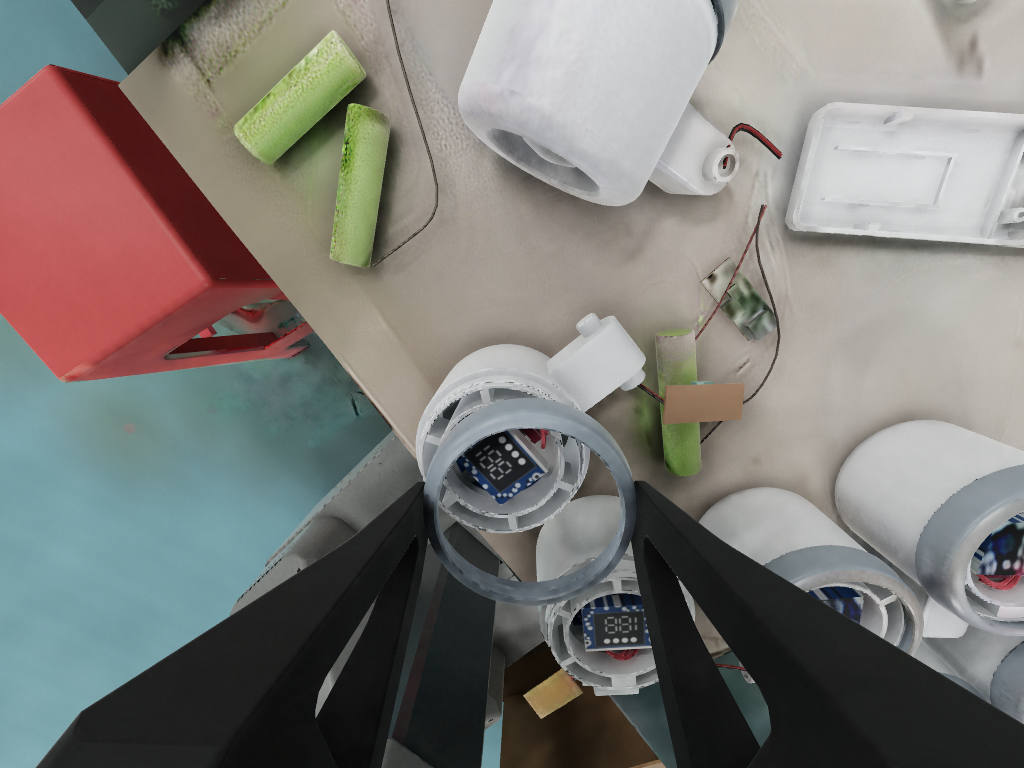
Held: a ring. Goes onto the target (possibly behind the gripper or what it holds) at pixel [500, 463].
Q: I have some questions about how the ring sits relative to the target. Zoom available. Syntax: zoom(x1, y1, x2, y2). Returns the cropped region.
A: zoom(260, 230, 700, 670)
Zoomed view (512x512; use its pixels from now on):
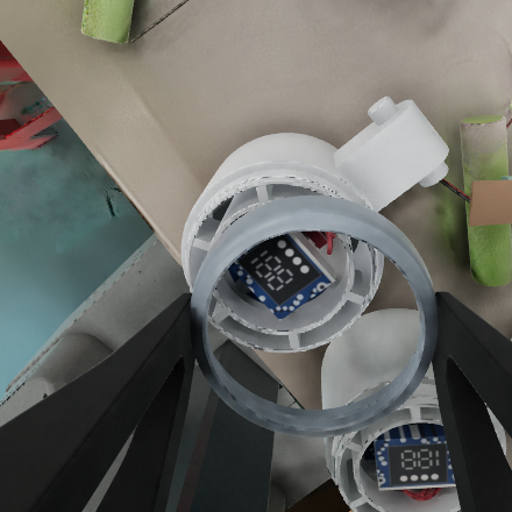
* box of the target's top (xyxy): [184, 180, 376, 353]
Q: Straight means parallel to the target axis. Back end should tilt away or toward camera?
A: away
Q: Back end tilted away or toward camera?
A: toward
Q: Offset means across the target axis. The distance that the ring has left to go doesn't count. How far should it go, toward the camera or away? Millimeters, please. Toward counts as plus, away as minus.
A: +5.0 mm
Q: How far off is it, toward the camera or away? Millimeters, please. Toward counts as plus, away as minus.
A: -5.0 mm
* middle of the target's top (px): (279, 272)
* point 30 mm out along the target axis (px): (270, 340)
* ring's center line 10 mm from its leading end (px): (312, 331)
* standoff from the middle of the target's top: 9.6 mm
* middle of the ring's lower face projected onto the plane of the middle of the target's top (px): (312, 290)
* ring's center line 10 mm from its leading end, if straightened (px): (312, 334)
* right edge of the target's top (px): (376, 278)
